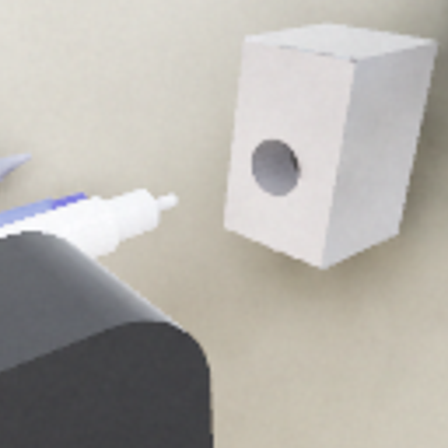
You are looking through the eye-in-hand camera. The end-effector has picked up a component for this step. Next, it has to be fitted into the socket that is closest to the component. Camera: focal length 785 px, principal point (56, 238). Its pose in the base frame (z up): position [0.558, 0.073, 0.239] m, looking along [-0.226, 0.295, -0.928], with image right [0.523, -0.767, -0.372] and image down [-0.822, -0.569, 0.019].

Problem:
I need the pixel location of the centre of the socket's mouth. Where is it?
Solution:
(274, 167)

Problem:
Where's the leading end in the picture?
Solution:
(175, 199)

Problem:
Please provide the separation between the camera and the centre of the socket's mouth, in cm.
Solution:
18.4 cm

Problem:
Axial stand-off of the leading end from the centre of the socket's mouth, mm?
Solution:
25 mm

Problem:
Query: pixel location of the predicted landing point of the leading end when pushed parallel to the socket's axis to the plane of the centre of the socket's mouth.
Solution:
(250, 175)

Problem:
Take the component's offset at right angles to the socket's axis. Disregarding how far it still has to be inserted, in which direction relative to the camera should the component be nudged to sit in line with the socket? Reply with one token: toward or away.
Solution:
toward

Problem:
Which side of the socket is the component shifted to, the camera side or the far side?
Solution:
The far side, 7 mm.

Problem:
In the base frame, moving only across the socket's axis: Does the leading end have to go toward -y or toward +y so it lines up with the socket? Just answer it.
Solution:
-y

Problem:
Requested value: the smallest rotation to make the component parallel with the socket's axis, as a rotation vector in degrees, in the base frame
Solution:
[8, 11, 1]

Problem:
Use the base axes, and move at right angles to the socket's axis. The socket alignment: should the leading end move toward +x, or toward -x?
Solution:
+x

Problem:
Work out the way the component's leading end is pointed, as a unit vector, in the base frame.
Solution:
[0.63, -0.40, -0.66]

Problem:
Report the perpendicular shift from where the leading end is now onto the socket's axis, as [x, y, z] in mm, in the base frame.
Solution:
[4.4, -4.3, 4.1]

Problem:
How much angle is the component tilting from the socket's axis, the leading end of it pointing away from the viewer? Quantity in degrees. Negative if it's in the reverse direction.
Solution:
-14

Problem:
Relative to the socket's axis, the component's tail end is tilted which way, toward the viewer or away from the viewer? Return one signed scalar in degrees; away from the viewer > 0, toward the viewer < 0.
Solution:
14
